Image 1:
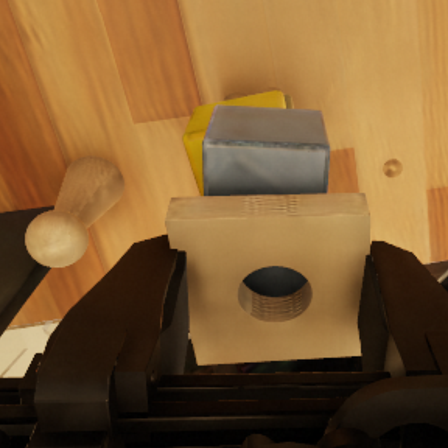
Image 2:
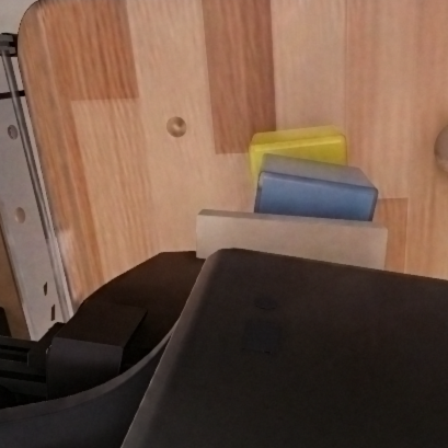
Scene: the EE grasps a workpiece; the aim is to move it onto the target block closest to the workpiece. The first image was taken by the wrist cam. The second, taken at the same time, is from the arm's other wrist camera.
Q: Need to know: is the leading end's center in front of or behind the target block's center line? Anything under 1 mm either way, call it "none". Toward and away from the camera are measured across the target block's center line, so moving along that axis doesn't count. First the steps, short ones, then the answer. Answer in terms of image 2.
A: Image 2: leading end at [287, 302], target block at [299, 294]
Image 1: leading end at [276, 269], target block at [264, 257]
Let g be the gap along the axis, d the offset away from image 2's camera, and s the offset to the right in image 2
s ≈ -3.0 mm
In image 2 it looks 1.6 mm out along the axis: 0.41 g + 0.91 d + 0.02 s = 1.6
In image 1 it looks 2.7 mm out along the axis: 0.51 g - 0.84 d + 0.2 s = 2.7
Solving: g = 5.4 mm, d = -0.6 mm
Answer: none
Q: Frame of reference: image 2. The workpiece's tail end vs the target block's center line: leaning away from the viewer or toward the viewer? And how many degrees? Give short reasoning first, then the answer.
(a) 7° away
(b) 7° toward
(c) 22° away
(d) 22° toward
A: If it were straight, the workpiece would be seen about 25° from end-on
It's seen about 18° from end-on
Its tail end leans 25 - 18 = 7° toward the viewer, so its leading end points away from the viewer
Answer: b
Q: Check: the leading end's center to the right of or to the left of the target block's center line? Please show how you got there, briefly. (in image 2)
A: Leading end at [287, 302], target block at [299, 294]
Gap along the axis ≈ 5.4 mm
Pushed straight on, it lands at [287, 293]
Its miss has a component of 11.6 px to the left
Scale that way ≈ 3.87 px/mm
Offset = 11.6 / 3.87 = 3.0 mm
Answer: left
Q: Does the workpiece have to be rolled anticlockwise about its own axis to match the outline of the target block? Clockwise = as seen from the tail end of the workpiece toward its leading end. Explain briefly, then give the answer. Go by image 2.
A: Across its leading end, its midline runs from [201, 298] to [373, 305]
Matched to the target block, that would run from [201, 290] to [371, 314]
So it's rolled about 6° anticlockwise
Answer: no
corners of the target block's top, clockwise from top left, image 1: [200, 139], [332, 145], [316, 353], [206, 353]
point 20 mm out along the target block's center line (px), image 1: [262, 304]
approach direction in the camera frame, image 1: [-0.10, -0.46, 0.88]
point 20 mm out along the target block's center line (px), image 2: [302, 332]
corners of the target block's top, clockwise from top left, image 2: [258, 170], [381, 189], [332, 398], [228, 385]
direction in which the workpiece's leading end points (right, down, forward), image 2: [-0.03, -0.26, 0.96]
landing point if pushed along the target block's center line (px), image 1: [277, 258]
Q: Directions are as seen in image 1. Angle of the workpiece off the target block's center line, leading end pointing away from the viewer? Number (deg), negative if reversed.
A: -7
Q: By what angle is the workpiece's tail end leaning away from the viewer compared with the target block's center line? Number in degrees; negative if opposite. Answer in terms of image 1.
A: +7
